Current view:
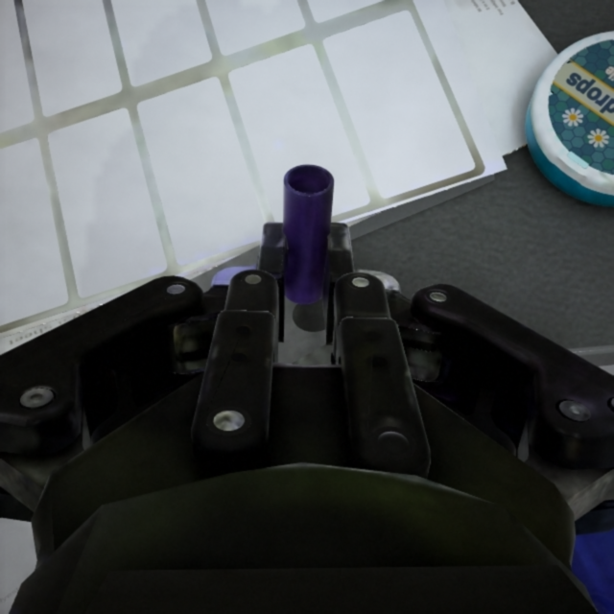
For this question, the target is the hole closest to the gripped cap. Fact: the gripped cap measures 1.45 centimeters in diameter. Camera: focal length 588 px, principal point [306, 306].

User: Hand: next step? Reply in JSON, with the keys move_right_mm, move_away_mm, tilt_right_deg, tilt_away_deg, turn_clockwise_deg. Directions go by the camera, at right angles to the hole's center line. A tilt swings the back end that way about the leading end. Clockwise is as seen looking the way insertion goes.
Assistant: {"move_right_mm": 2.3, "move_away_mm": 3.6, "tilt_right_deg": -10, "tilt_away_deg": 1, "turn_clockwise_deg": 0}
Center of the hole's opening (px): [315, 313]
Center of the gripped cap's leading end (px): [303, 288]
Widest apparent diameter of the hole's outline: 47 px
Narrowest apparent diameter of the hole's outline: 36 px
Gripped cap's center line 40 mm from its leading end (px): [308, 194]
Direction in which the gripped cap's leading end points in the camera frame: [-0.03, 0.64, 0.76]
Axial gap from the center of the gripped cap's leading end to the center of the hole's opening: 18.1 mm
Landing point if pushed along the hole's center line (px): [311, 321]
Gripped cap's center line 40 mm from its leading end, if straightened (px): [283, 195]
